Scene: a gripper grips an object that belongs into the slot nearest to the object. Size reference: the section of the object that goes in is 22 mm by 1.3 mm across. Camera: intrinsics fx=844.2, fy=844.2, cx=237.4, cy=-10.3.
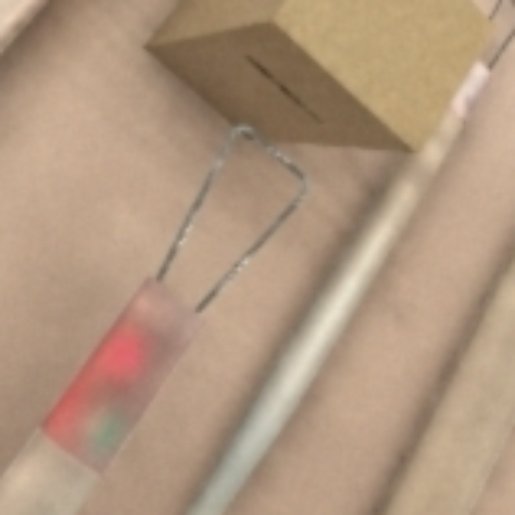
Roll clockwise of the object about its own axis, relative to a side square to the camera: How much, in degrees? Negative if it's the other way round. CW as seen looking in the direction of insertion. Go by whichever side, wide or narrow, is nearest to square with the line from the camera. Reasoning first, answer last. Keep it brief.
Across its leading end, its midline runs from (242, 120) to (312, 181)
Square to the camera, that would run from (238, 122) to (318, 180)
So it's rolled about 23° clockwise
Answer: +23
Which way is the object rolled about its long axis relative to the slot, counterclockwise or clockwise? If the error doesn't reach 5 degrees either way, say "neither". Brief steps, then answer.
Across its leading end, its midline runs from (242, 120) to (312, 181)
Matched to the slot, that would run from (242, 120) to (312, 181)
So it's rolled about 0°
Answer: neither
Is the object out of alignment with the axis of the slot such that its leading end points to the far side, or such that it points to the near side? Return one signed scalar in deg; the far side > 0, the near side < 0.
-1
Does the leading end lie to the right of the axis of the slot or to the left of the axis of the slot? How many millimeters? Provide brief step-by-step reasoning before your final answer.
Leading end at (278, 151), slot at (284, 90)
Gap along the axis ≈ 13.8 mm
Pushed straight in, it lands at (313, 99)
Its miss has a component of 28.8 px right
Scale that way ≈ 4.63 px/mm
Offset = 28.8 / 4.63 = 6.2 mm
Answer: 6.2 mm right
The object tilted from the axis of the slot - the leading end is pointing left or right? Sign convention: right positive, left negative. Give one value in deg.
0
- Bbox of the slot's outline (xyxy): [243, 55, 325, 123]
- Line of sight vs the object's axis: 77 degrees
